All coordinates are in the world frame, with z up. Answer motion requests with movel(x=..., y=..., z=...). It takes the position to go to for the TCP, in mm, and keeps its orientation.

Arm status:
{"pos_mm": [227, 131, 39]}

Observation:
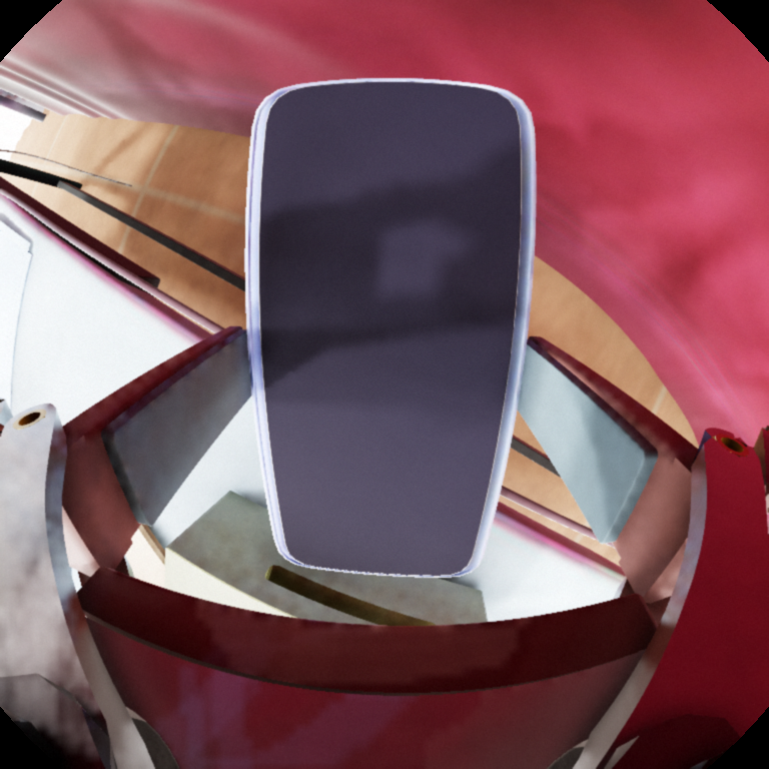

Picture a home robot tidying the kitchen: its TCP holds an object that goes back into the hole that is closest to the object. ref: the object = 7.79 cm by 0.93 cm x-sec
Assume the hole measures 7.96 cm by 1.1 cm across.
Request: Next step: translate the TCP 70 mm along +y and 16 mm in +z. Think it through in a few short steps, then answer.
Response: Now at [227, 131, 39]
Move by [0, 70, 16]
x: 227 + 0 = 227
y: 131 + 70 = 201
z: 39 + 16 = 55
=> movel(x=227, y=201, z=55)
